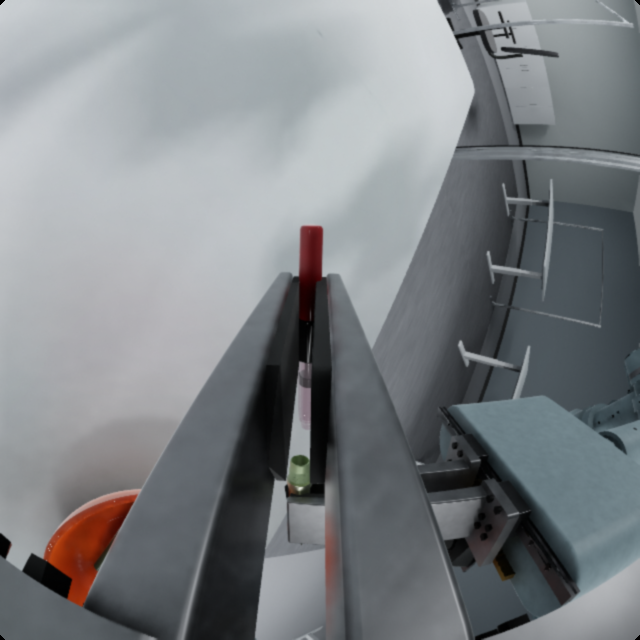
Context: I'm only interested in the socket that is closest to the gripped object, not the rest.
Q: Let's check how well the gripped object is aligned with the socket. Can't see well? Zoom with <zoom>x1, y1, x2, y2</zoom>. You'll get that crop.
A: <zoom>210, 320, 400, 510</zoom>
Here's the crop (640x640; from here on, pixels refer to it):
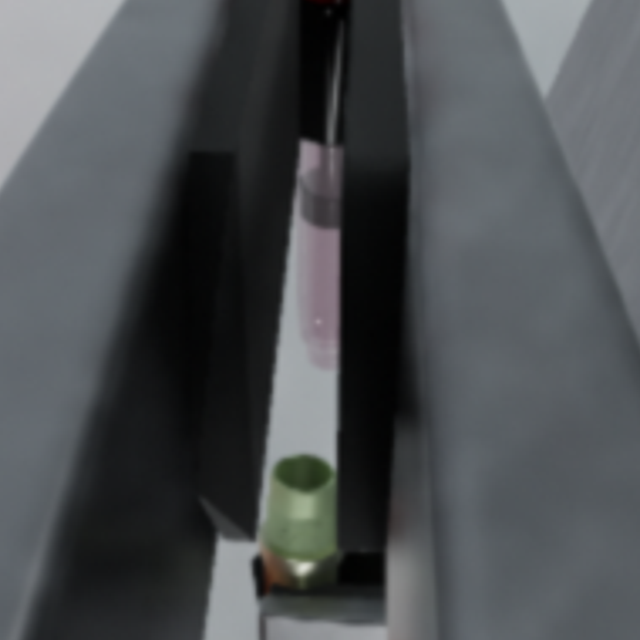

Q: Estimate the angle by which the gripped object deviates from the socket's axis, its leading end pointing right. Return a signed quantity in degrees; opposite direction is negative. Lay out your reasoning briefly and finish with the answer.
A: Leading end at (330, 353)
30 mm back along its center line: (333, 121)
If it were straight, that would be at (342, 97)
The difference has a component of 8.3 px left
At about 10.21 px/mm, that's 8.3 / 10.21 = 0.8 mm
Its back end leans asin(0.8 / 30) = 2° that way, so its leading end points right
So: 2

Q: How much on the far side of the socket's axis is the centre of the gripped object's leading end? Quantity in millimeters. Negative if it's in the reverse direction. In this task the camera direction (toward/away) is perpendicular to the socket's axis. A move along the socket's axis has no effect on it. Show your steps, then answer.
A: Leading end at (330, 353), socket at (303, 473)
Gap along the axis ≈ 20.7 mm
Pushed straight in, it lands at (324, 495)
Its miss has a component of 21.8 px to the near side
Scale that way ≈ 4.96 px/mm
Offset = 21.8 / 4.96 = 4.4 mm
So: -4.4

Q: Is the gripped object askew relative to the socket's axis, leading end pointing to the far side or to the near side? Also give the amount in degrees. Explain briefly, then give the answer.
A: If it were straight, the gripped object would be seen about 59° from end-on
It's seen about 47° from end-on
Its back end leans 59 - 47 = 12° to the near side, so its leading end points to the far side
So: far side, 12 degrees

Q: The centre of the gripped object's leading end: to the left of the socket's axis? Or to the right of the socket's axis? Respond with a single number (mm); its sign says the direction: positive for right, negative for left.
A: 2.6

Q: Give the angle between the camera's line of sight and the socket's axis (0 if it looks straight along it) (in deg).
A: 52 degrees

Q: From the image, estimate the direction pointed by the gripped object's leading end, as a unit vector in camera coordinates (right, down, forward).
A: [-0.03, 0.92, 0.40]

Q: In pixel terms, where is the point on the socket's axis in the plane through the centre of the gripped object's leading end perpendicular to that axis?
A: (308, 332)
